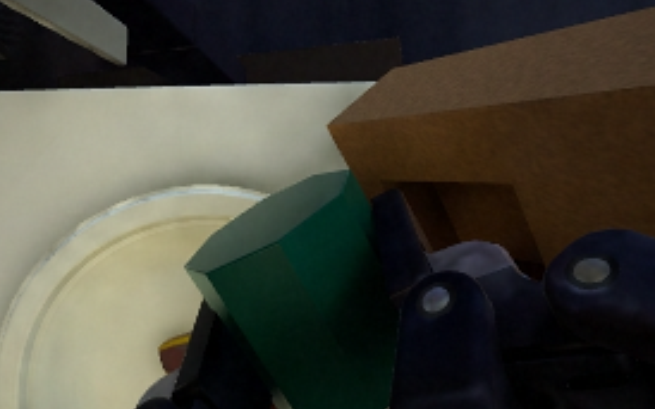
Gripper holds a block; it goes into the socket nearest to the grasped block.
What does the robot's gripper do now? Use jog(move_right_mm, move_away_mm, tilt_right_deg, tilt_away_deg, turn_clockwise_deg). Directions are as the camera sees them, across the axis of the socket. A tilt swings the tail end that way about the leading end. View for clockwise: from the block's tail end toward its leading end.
jog(18.1, 5.4, 6, 1, 8)
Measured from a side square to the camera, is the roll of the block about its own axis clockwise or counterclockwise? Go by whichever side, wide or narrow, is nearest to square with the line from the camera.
clockwise
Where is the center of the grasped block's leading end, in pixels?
x=370, y=243
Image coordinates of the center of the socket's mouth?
x=467, y=246
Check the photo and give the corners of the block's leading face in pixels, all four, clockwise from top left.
x=311, y=174, x=354, y=167, x=434, y=316, x=383, y=304
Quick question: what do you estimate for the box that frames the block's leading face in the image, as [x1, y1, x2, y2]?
[311, 167, 434, 316]
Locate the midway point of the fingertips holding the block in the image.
x=318, y=259
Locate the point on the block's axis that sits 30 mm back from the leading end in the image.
x=274, y=324
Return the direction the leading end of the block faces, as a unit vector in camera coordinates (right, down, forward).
[0.73, -0.53, 0.43]
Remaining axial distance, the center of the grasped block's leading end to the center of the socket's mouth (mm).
20 mm
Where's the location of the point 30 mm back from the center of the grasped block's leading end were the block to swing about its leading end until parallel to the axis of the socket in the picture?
x=285, y=337
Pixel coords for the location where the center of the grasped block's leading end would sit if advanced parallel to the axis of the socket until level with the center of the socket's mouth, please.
x=417, y=191
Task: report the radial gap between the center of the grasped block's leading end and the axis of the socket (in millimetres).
19 mm
